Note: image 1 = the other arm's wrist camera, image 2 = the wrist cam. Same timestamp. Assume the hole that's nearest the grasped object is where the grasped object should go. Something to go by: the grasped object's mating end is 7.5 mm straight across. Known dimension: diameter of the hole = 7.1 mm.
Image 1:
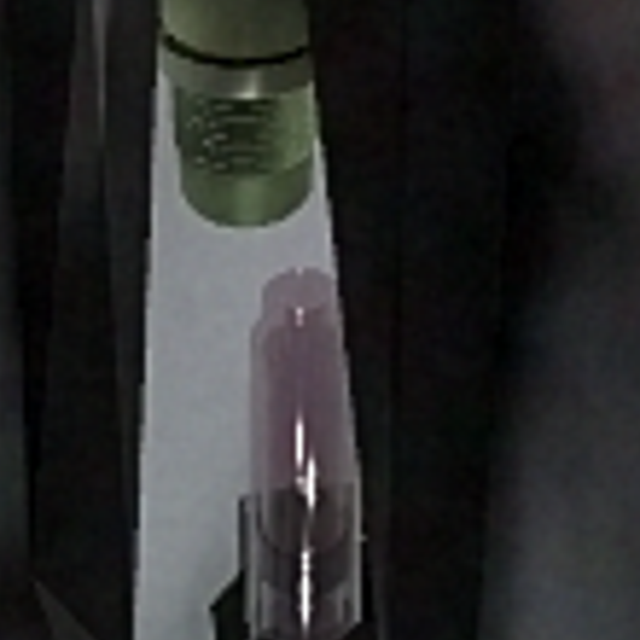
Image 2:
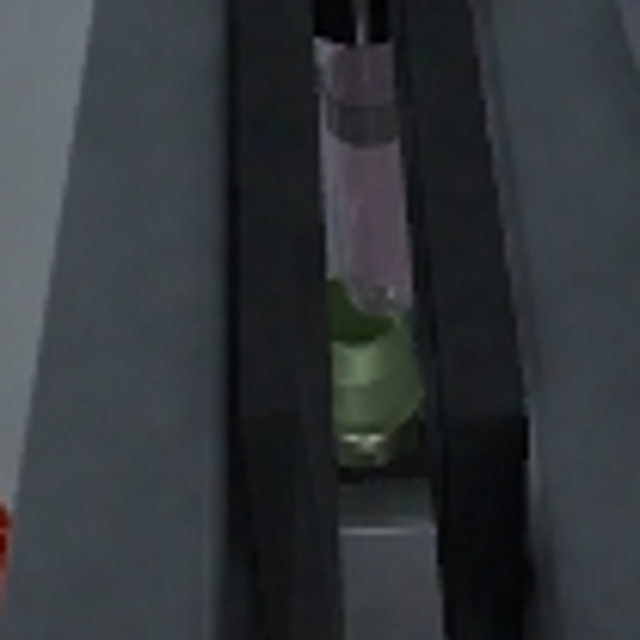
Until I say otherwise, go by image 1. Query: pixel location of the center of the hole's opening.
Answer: [246, 188]
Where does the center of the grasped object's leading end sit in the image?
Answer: [304, 296]
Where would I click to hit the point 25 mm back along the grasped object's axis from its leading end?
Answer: [304, 577]
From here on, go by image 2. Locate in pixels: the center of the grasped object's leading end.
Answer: [384, 289]
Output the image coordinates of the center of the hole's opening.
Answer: [354, 308]
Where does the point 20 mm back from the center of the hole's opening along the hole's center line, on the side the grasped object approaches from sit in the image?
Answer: [338, 140]
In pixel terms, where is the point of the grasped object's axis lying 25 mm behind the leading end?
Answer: [365, 55]
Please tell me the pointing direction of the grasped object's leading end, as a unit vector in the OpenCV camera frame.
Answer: [0.07, 0.69, 0.72]
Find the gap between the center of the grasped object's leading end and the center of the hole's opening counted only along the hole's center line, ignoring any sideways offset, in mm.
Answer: 6.7 mm
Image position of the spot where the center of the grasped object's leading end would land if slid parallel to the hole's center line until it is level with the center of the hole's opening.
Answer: [387, 341]
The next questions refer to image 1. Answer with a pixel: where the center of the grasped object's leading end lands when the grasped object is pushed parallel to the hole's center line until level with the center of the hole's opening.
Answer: [303, 211]
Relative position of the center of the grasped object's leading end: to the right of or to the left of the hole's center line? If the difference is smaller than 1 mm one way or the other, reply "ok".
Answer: Right
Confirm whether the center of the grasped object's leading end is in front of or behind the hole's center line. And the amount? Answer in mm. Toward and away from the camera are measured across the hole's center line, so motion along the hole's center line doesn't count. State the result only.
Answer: In front, 2.4 mm
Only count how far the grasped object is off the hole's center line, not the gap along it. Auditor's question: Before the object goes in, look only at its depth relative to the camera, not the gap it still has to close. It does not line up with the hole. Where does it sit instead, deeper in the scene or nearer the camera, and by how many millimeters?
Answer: Nearer the camera, 2.4 mm
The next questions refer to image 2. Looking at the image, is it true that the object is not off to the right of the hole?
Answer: No
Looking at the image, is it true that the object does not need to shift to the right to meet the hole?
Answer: Yes
